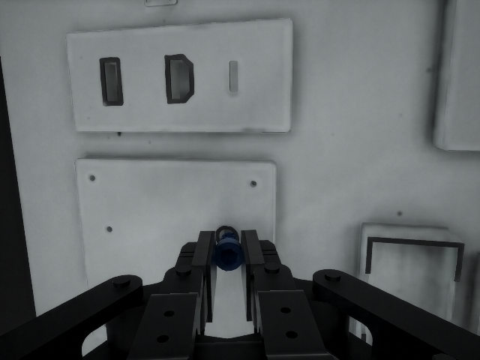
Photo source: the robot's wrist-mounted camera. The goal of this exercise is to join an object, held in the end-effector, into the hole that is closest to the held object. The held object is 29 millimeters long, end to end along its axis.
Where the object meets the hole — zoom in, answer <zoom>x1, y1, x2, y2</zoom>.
<zoom>160, 190, 260, 290</zoom>
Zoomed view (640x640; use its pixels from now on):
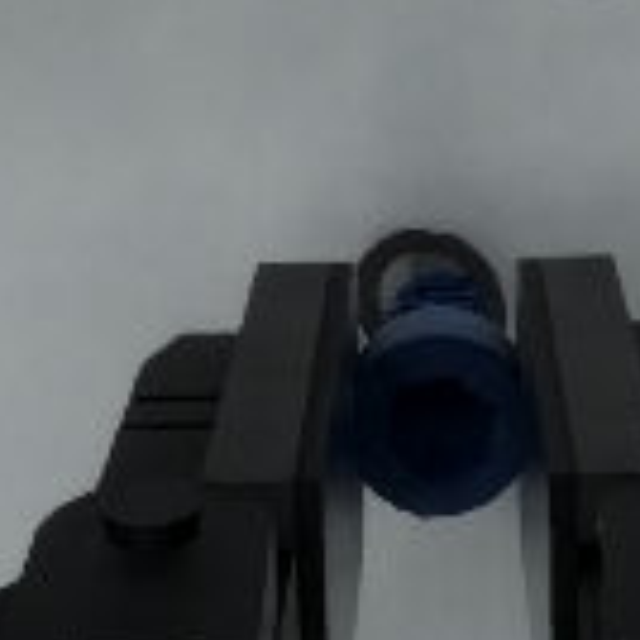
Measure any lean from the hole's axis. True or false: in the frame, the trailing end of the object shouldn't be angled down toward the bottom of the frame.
False
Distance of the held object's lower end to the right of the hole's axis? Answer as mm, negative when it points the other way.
2.0
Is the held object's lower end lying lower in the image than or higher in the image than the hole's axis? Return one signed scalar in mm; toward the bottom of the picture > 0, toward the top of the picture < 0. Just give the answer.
-0.2
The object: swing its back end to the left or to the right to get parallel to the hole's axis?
left
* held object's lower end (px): (439, 319)
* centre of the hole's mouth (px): (428, 303)
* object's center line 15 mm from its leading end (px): (439, 372)
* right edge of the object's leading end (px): (491, 320)
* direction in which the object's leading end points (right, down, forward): [-0.03, -0.09, 1.00]
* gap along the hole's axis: 3.9 mm
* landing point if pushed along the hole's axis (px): (451, 302)
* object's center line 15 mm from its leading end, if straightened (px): (388, 392)
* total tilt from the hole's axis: 16°
